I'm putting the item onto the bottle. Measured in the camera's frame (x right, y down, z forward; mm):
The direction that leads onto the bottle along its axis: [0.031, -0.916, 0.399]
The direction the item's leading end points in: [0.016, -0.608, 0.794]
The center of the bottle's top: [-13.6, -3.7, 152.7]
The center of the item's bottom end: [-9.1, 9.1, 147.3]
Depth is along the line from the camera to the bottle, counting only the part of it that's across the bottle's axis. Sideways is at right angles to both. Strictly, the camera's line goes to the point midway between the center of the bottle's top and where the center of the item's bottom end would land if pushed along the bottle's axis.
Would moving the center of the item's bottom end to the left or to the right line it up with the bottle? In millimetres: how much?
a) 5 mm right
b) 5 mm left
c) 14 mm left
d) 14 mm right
b

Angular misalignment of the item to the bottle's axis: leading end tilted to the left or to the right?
right

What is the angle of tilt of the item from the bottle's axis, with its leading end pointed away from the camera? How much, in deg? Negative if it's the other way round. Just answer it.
29.0
